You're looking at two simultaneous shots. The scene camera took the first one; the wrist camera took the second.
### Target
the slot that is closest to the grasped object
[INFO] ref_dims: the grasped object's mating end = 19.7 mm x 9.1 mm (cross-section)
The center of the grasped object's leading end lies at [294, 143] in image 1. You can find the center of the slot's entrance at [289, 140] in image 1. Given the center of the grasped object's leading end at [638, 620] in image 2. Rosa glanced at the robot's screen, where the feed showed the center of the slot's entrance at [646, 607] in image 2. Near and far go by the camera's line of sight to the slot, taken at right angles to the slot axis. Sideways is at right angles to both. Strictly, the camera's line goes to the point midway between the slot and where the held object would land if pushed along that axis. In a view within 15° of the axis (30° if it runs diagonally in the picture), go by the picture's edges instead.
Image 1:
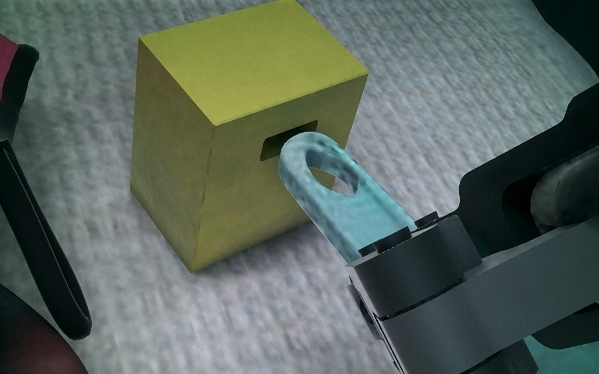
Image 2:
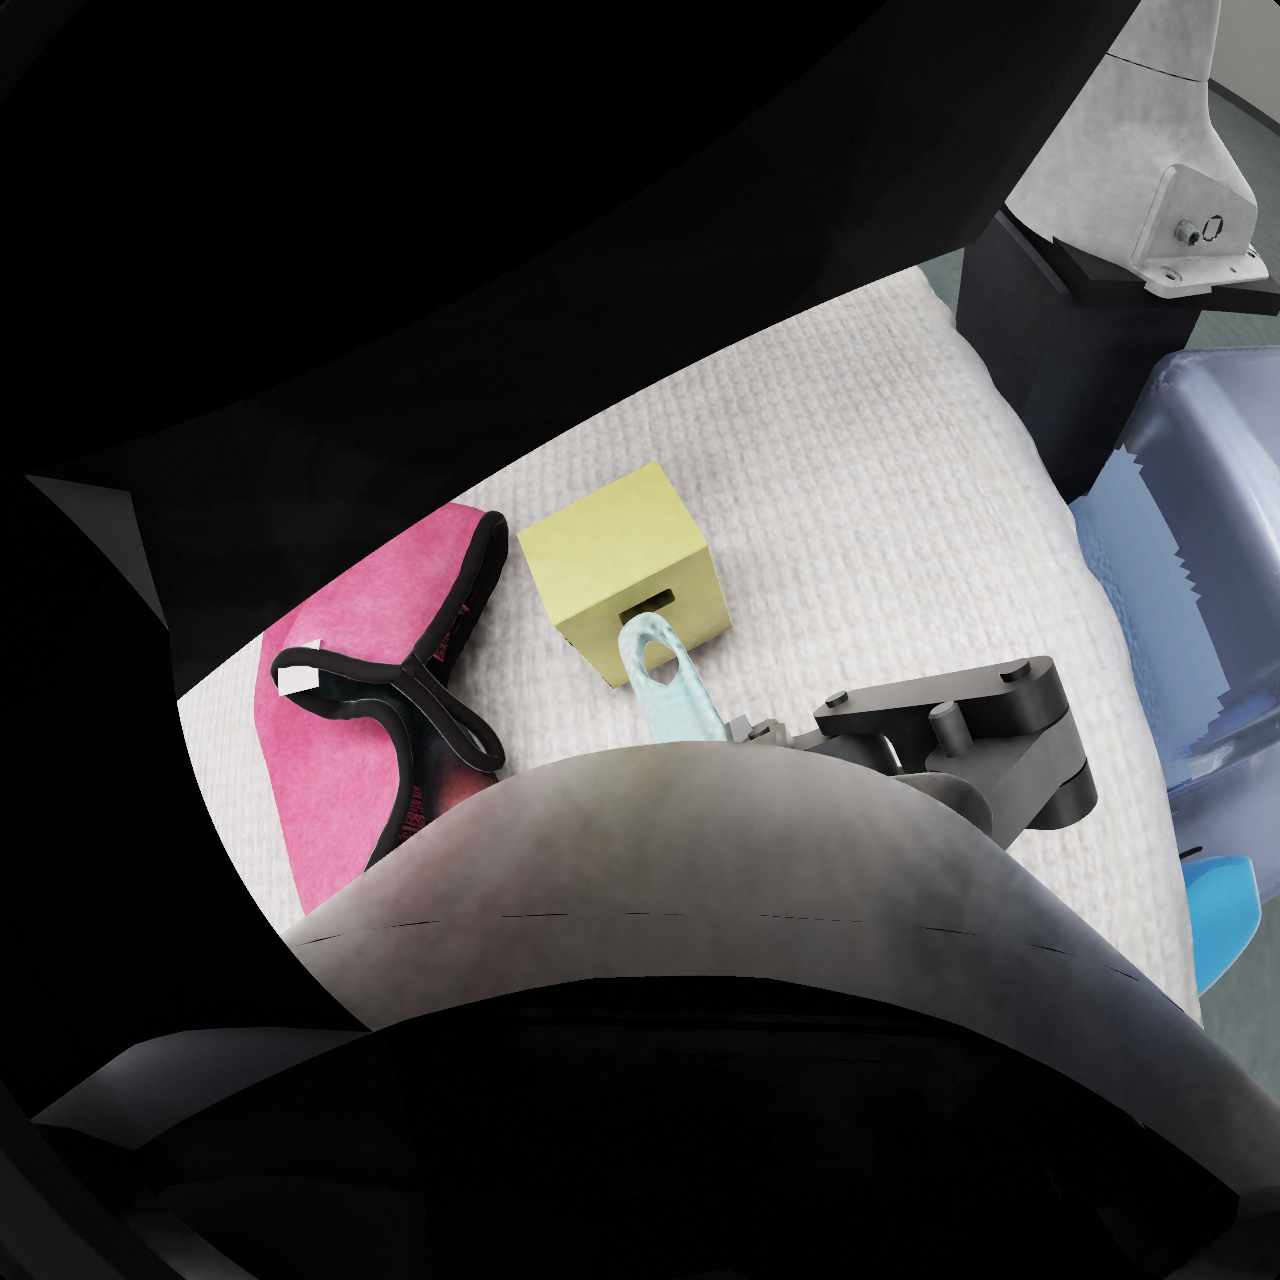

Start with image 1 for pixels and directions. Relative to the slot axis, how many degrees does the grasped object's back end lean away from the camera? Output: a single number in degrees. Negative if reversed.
-1.0
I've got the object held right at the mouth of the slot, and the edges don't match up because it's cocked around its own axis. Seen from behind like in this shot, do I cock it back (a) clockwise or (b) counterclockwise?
a
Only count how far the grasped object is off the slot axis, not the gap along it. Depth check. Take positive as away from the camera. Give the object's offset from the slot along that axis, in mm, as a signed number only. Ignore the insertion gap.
-7.3
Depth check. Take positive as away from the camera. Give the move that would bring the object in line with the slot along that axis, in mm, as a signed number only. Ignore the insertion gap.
+7.3
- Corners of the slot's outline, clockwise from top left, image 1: [264, 139], [318, 118], [312, 142], [259, 162]
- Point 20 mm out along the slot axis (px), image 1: [328, 184]
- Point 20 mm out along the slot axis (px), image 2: [670, 655]
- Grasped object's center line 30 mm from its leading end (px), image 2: [674, 697]
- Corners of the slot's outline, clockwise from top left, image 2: [616, 615], [670, 587], [676, 600], [624, 627]
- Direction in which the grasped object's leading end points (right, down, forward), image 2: [-0.37, -0.81, 0.46]
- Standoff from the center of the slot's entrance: 6.3 mm
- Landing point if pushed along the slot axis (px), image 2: [631, 605]
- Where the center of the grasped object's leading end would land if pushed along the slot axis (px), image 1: [281, 130]
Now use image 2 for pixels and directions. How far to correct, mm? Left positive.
-4.4 mm
